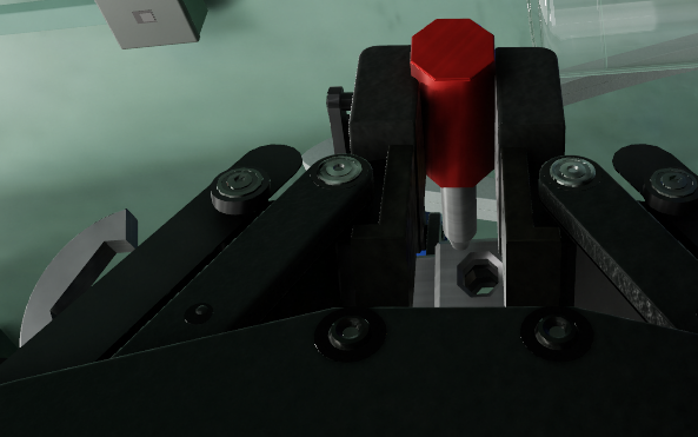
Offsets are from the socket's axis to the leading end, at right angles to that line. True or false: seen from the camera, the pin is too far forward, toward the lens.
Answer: False
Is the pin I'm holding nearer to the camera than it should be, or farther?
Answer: It's farther than it should be.
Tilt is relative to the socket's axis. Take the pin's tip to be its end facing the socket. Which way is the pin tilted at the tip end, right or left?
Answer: Left
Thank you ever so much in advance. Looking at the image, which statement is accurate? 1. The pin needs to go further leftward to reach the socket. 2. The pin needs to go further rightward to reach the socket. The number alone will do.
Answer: 2
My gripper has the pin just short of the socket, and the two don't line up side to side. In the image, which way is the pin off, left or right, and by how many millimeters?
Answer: Left, 1.3 mm
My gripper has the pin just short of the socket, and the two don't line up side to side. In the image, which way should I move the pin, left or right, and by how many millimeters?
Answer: Right, 1.3 mm
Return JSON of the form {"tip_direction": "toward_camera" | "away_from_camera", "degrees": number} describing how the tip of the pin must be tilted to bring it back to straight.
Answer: {"tip_direction": "away_from_camera", "degrees": 5}
